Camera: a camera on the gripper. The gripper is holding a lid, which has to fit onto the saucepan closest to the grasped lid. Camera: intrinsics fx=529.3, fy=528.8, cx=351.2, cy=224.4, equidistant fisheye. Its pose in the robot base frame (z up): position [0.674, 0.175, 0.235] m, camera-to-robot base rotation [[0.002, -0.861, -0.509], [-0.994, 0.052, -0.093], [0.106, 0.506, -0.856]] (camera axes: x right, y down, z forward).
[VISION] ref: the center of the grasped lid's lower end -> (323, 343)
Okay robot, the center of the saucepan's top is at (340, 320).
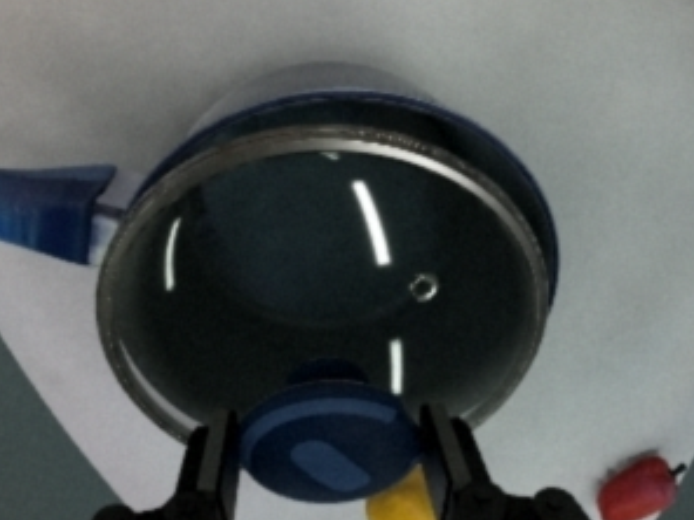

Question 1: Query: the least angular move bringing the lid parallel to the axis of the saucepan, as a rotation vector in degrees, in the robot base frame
[1, 0, 0]

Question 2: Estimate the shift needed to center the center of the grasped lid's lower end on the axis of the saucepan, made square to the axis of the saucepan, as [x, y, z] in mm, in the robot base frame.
[8.9, -6.8, 0.0]

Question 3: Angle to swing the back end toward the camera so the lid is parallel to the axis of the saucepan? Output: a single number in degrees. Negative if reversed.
-1

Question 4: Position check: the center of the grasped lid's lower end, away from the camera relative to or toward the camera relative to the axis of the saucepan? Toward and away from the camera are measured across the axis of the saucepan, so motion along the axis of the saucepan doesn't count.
Away

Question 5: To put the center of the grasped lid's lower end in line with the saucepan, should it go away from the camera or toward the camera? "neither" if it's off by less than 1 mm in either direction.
Toward

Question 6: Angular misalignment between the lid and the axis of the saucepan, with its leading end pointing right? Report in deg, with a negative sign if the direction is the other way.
1

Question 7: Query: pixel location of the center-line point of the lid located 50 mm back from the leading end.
(330, 451)

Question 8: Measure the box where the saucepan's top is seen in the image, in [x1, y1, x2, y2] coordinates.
[107, 89, 560, 454]

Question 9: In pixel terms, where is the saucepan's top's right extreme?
(558, 289)

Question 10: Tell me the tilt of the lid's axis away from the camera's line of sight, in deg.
43°

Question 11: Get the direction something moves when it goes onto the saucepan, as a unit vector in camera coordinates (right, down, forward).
[-0.11, -0.51, 0.86]

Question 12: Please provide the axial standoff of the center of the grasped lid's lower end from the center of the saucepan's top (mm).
2.4 mm

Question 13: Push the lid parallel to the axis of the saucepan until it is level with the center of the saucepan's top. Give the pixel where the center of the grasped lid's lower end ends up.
(323, 338)
